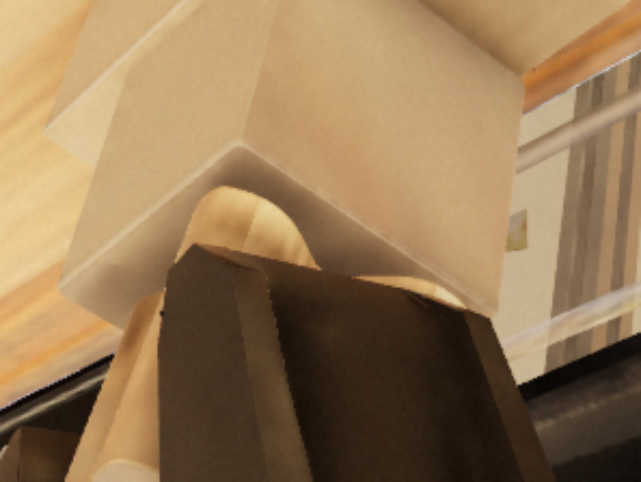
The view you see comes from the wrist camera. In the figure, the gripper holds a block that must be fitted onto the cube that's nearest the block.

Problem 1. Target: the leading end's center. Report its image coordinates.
(292, 316)
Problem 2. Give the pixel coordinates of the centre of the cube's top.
(268, 305)
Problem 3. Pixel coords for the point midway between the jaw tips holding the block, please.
(203, 374)
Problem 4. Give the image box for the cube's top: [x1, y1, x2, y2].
[48, 139, 505, 436]
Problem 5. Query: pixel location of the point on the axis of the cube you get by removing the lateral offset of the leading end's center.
(260, 338)
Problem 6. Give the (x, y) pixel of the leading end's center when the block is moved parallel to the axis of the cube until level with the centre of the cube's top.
(299, 282)
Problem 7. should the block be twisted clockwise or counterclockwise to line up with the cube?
clockwise
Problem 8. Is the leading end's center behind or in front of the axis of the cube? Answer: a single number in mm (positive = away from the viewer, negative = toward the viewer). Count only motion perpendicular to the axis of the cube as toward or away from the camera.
-4
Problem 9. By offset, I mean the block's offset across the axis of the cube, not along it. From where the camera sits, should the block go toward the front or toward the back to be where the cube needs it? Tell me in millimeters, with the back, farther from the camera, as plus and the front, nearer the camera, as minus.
+4 mm
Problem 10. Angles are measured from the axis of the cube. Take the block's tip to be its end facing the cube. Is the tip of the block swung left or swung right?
It's swung right.
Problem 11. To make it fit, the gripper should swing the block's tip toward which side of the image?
Left
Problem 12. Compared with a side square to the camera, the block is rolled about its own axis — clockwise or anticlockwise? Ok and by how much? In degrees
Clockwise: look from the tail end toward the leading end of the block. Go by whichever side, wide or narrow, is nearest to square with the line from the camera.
13° clockwise
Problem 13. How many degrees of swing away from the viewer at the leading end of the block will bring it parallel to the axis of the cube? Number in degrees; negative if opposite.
-2
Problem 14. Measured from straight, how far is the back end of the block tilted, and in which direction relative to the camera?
2°, toward the camera
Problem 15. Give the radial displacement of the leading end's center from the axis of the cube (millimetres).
5
